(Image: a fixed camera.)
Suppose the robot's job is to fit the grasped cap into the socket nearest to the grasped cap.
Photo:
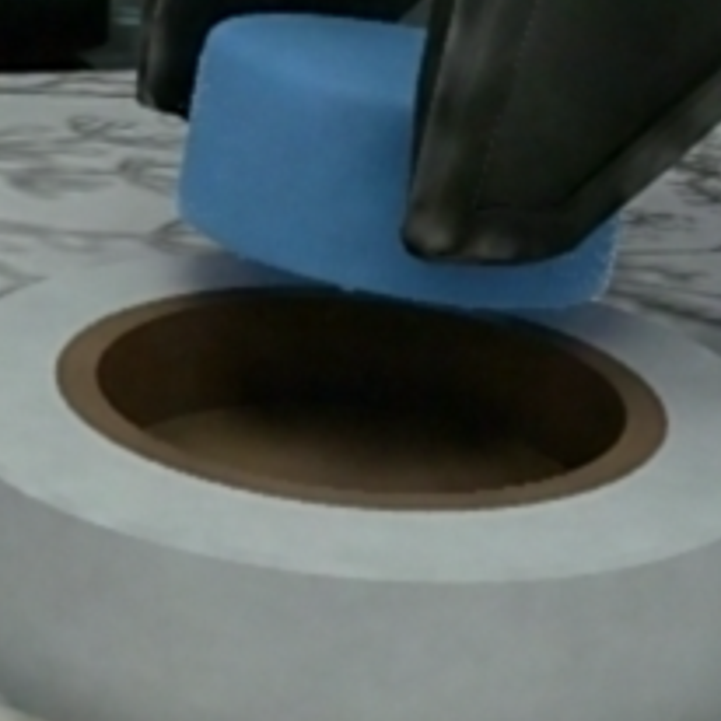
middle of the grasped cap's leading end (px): (391, 243)
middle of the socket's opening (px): (361, 386)
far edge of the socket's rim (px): (370, 300)
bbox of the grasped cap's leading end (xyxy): [173, 183, 607, 312]
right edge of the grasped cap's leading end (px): (607, 283)
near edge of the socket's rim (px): (351, 490)
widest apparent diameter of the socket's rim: 532 px
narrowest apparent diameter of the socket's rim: 191 px
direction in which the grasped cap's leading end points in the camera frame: [-0.17, 0.96, 0.20]
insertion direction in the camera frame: [-0.08, 0.96, 0.27]
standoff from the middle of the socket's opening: 4.1 mm
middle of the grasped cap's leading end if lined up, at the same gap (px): (367, 329)
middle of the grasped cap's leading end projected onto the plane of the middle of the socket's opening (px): (386, 295)
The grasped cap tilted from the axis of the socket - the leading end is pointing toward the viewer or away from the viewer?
toward
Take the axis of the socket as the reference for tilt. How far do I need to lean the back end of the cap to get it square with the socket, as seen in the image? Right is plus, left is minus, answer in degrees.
-5°
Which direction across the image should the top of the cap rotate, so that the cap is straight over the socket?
Left
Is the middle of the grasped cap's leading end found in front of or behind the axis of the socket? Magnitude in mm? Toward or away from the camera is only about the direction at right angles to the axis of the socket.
behind, 19.4 mm
